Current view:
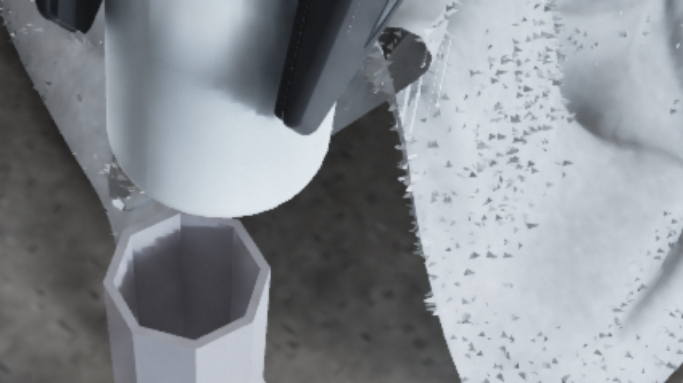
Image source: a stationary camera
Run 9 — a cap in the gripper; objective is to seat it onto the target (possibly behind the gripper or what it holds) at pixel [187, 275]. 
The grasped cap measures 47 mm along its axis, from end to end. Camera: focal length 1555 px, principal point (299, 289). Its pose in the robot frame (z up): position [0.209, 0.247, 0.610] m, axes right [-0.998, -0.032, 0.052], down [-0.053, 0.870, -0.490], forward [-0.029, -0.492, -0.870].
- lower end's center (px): (218, 136)
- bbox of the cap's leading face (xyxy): [109, 55, 325, 223]
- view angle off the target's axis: 30 deg
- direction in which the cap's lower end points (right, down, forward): [-0.09, 0.55, 0.83]
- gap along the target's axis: 26.3 mm
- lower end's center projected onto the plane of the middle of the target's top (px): (217, 236)
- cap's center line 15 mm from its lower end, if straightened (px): (218, 68)
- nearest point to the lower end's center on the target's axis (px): (185, 177)
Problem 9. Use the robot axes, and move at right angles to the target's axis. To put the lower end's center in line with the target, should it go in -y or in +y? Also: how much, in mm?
7.0 mm +y
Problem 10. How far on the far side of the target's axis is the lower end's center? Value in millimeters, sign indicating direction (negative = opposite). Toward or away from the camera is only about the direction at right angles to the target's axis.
+6.7
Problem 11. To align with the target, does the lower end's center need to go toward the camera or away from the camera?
toward
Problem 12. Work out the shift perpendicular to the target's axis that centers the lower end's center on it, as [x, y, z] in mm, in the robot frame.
[4.0, 7.0, 0.0]
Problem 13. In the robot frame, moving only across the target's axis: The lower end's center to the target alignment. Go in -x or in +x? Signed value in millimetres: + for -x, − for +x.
-4.0
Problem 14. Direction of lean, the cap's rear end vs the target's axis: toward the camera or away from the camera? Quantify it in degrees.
4 deg away
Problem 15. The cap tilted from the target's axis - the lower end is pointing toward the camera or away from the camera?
toward
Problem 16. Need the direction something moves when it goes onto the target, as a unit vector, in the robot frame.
[0.00, 0.00, -1.00]
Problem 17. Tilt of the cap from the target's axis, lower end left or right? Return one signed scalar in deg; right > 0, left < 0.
-2
